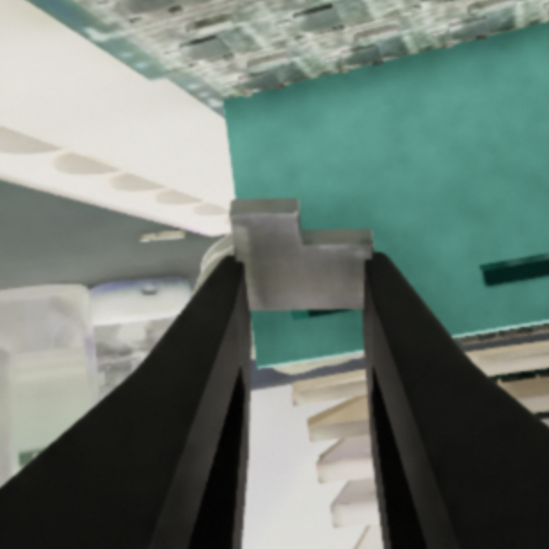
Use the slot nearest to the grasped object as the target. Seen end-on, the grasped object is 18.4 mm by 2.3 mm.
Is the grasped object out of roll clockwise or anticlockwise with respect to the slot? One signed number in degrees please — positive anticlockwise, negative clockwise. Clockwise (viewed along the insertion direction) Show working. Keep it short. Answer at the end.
Across its leading end, its midline runs from (241, 305) to (371, 303)
Matched to the slot, that would run from (241, 308) to (371, 299)
So it's rolled about 4° clockwise
Answer: -4
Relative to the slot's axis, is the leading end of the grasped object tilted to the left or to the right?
left
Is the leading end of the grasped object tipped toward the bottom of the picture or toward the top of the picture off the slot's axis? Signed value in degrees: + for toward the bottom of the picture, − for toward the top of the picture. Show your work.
Leading end at (306, 304)
20 mm back along its center line: (301, 205)
If it were straight, that would be at (263, 297)
The difference has a component of 93.9 px toward the top of the picture
At about 8.33 px/mm, that's 93.9 / 8.33 = 11.3 mm
Its back end leans asin(11.3 / 20) = 34° that way, so its leading end points toward the bottom of the picture
Answer: +34
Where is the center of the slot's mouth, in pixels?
(344, 300)
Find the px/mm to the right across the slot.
5.7
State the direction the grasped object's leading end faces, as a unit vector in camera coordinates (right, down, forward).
[0.05, 0.80, 0.59]
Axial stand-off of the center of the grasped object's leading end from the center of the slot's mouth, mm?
Unclear when looking along the axis: probably 15 to 31 mm. A look from the side would help.
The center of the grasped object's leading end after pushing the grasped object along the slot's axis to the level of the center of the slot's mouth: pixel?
(347, 310)
